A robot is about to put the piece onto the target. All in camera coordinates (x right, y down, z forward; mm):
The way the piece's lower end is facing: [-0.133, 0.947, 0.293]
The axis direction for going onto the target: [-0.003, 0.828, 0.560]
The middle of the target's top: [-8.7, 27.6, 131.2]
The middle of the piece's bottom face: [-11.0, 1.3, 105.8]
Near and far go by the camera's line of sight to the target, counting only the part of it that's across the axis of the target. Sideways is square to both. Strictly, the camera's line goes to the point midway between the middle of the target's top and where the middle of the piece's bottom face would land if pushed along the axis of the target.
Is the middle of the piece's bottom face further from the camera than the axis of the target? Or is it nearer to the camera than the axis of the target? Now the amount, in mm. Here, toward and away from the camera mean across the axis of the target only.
Nearer, 6 mm
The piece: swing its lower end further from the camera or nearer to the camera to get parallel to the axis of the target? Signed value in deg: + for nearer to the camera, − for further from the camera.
-16.0
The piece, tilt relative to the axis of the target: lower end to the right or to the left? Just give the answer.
Left
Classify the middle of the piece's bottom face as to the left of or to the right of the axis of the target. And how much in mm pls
Left, 3 mm
